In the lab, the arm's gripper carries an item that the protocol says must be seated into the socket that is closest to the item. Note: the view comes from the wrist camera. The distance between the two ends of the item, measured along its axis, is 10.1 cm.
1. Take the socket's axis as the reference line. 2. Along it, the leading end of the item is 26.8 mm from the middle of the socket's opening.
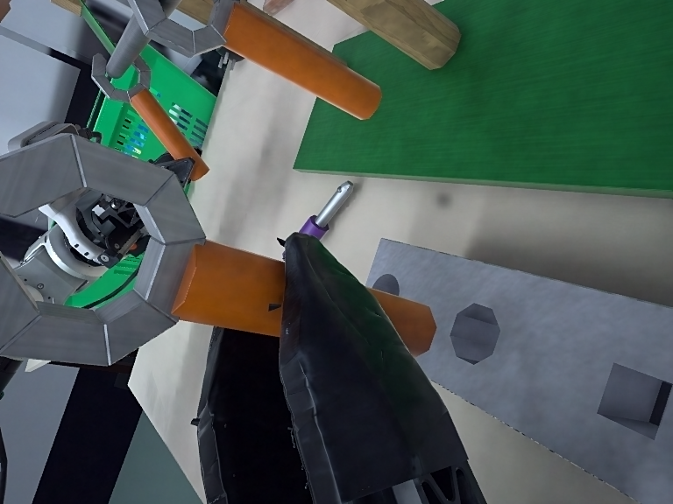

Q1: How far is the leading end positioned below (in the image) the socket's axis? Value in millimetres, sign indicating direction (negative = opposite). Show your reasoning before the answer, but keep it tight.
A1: Leading end at (412, 329), socket at (473, 333)
Gap along the axis ≈ 26.8 mm
Pushed straight in, it lands at (476, 345)
Its miss has a component of 11.3 px toward the bottom of the picture
Scale that way ≈ 3.28 px/mm
Offset = 11.3 / 3.28 = 3.4 mm
Answer: 3.4
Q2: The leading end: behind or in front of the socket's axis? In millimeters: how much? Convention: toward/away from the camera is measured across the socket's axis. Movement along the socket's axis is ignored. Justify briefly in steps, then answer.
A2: Leading end at (412, 329), socket at (473, 333)
Gap along the axis ≈ 26.8 mm
Pushed straight in, it lands at (476, 345)
Its miss has a component of 5.2 px toward the viewer
Scale that way ≈ 2.64 px/mm
Offset = 5.2 / 2.64 = 2.0 mm
Answer: 2.0 mm in front
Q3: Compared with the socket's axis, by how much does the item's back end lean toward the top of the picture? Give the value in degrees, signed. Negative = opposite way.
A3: 0
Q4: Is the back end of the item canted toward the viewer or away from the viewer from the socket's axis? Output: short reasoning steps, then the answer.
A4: Leading end at (412, 329)
50 mm back along its center line: (261, 293)
If it were straight, that would be at (248, 288)
The difference has a component of 12.8 px toward the viewer
At about 1.91 px/mm, that's 12.8 / 1.91 = 6.7 mm
Its back end leans asin(6.7 / 50) = 8° that way, so its leading end points away from the viewer
Answer: toward
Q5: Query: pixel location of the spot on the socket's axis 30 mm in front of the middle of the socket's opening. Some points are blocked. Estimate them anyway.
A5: (402, 313)
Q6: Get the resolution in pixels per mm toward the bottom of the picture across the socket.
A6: 3.2
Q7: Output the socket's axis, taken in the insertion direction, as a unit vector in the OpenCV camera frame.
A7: [0.81, 0.27, 0.53]
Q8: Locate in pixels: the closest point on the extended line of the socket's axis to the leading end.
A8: (411, 316)
